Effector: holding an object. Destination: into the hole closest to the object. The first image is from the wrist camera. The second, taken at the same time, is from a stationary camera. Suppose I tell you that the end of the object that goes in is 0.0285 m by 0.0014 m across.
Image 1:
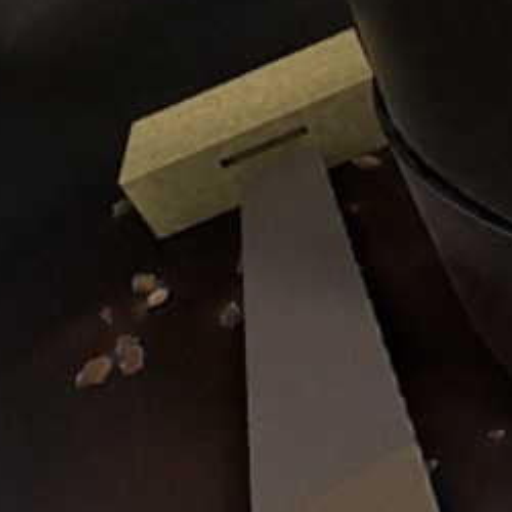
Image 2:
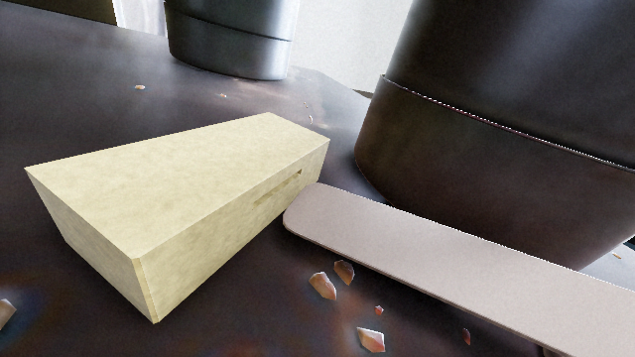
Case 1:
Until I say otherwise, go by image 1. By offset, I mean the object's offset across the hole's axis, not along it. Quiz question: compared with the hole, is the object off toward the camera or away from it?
Away from it

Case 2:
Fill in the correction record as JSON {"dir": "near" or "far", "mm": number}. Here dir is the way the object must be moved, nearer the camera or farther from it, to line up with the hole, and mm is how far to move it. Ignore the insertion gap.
{"dir": "near", "mm": 3.4}

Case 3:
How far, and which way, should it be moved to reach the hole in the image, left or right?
3.9 mm left

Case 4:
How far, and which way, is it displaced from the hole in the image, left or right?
3.9 mm right

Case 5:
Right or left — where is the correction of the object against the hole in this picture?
Left

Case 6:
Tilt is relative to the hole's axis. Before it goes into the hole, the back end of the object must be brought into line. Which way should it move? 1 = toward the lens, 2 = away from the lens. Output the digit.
2

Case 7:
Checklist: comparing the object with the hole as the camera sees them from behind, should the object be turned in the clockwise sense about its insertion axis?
Yes

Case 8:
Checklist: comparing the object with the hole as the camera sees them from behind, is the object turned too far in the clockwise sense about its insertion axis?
No
